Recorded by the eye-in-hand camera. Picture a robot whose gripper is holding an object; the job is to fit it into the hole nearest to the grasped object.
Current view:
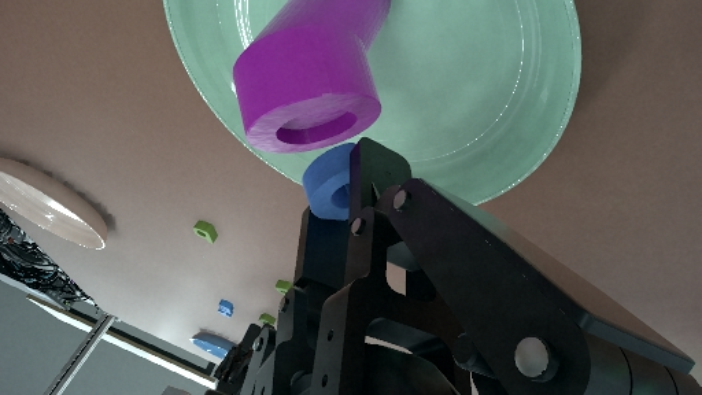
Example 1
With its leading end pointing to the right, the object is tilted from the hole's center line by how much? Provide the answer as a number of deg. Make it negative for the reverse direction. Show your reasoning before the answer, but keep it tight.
Leading end at [339, 172]
10 mm back along its center line: [348, 192]
If it were straight, that would be at [346, 196]
The difference has a component of 2.7 px to the right
At about 2.61 px/mm, that's 2.7 / 2.61 = 1.0 mm
Its back end leans asin(1.0 / 10) = 6° that way, so its leading end points to the left
Answer: -6
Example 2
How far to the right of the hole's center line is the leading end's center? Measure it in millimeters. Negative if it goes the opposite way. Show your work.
Leading end at [339, 172], hole at [315, 127]
Gap along the axis ≈ 19.5 mm
Pushed straight in, it lands at [328, 126]
Its miss has a component of 12.3 px to the right
Scale that way ≈ 2.51 px/mm
Offset = 12.3 / 2.51 = 4.9 mm
Answer: 4.9
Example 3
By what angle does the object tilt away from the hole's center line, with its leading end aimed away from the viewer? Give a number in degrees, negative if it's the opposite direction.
23
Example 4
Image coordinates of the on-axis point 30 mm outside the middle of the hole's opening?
[334, 200]
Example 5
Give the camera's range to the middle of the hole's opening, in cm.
16.0 cm
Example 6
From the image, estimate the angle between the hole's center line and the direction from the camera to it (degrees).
69
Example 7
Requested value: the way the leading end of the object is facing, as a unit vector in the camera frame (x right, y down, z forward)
[-0.32, -0.78, 0.54]
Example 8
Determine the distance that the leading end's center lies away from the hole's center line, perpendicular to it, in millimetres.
5.2
